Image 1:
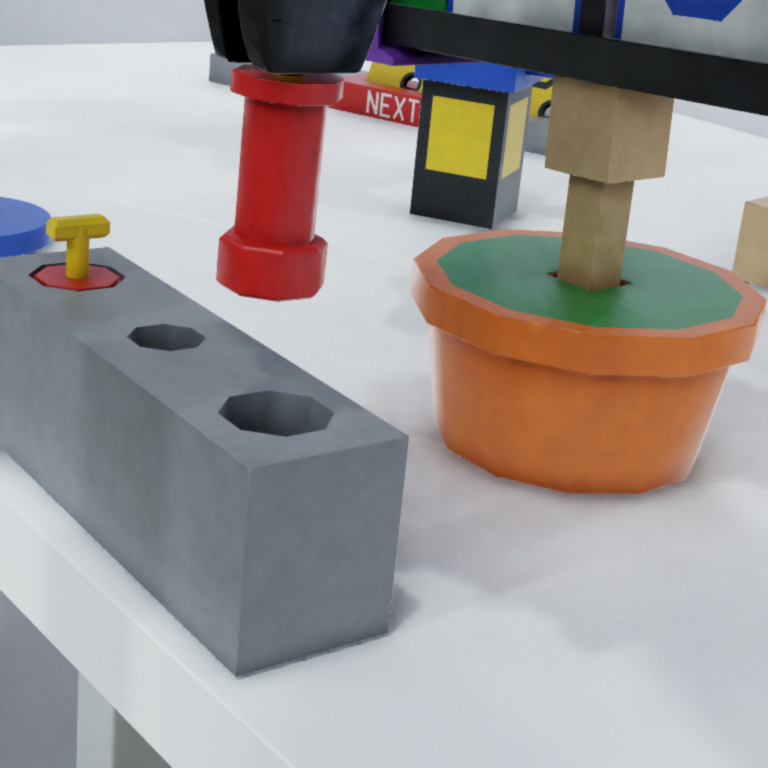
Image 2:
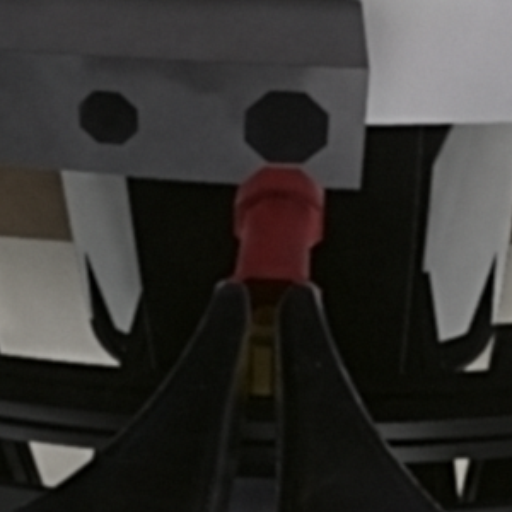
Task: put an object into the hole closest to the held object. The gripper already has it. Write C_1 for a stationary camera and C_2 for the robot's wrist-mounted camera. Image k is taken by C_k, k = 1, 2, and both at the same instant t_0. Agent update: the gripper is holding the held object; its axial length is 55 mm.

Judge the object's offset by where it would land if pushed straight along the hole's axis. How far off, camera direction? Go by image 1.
2.0 mm too close to the camera.
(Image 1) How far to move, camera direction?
2.0 mm away from the camera.
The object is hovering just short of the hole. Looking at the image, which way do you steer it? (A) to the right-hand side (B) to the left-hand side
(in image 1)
A
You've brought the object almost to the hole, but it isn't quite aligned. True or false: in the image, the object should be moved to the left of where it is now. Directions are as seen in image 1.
False
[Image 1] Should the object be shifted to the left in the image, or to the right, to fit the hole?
It should be shifted to the right.
